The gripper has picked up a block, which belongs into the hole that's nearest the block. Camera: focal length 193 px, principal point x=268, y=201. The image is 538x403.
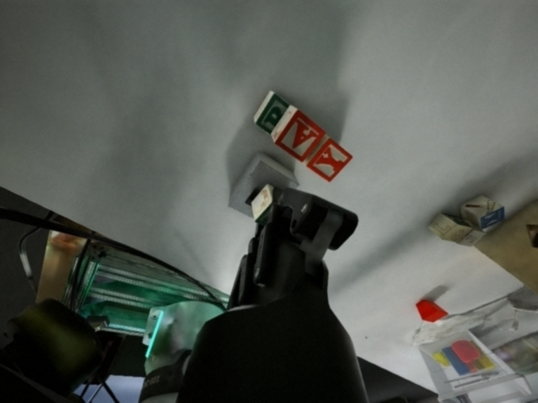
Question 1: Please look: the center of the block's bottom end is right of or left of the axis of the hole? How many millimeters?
6.1 mm right

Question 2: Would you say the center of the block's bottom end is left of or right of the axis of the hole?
Right

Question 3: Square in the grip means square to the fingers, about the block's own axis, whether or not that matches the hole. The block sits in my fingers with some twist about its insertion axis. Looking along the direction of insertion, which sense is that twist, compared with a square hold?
Clockwise

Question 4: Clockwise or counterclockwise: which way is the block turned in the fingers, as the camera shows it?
clockwise

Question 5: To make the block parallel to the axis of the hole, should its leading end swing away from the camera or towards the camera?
Away

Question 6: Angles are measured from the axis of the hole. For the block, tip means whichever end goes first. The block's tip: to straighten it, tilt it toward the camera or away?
Away, by 6.2°.
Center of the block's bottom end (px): x=269, y=198
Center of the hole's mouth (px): x=264, y=198
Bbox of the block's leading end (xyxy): [250, 183, 287, 212]
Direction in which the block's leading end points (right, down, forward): [-0.19, -0.61, 0.77]
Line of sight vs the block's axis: 39.2 degrees
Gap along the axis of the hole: 2.8 mm
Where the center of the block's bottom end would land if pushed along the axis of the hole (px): x=269, y=197
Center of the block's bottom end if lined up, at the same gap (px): x=264, y=200
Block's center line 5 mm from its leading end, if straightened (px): x=270, y=201
